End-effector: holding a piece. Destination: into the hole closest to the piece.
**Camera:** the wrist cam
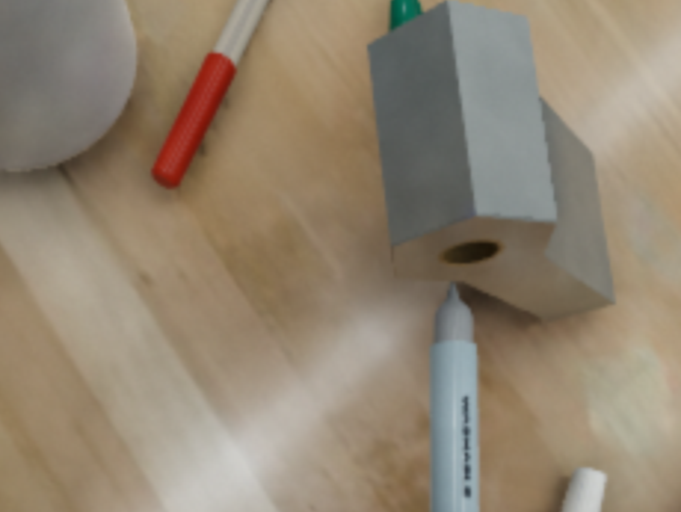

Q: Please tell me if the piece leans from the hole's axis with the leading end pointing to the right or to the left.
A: right

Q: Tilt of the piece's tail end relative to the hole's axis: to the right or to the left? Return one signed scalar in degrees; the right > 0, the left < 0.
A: -7

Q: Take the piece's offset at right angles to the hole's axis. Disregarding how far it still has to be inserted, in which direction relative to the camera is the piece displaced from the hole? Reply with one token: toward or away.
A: away

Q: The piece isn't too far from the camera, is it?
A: Yes, it is.

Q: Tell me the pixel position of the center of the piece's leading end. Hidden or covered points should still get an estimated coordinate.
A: (452, 283)

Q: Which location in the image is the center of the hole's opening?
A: (470, 252)

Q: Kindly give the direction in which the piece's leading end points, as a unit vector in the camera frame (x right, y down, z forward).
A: [0.01, -0.99, 0.12]

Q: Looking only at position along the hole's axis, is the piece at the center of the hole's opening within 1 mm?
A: no

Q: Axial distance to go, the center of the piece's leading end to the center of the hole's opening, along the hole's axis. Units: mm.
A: 4.0 mm

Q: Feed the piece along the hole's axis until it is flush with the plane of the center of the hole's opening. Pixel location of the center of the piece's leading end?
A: (450, 266)
